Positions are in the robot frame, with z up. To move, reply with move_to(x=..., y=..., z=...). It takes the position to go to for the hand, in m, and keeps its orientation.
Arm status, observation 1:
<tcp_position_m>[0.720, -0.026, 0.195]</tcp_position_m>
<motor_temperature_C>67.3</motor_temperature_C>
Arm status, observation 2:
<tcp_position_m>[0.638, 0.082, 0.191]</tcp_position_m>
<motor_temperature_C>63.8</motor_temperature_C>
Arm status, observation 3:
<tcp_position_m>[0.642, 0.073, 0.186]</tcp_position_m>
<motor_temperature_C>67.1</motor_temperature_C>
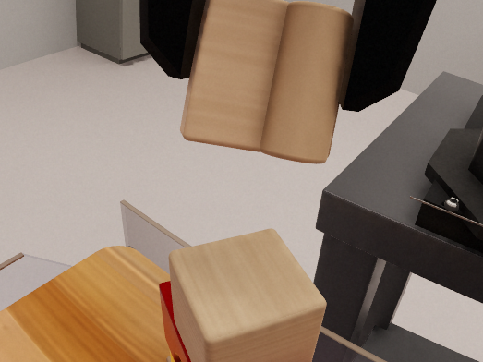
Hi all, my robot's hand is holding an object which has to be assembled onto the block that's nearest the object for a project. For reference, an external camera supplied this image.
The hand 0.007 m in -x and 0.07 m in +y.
move_to(x=0.635, y=0.143, z=0.186)

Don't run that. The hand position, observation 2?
[0.638, 0.082, 0.191]
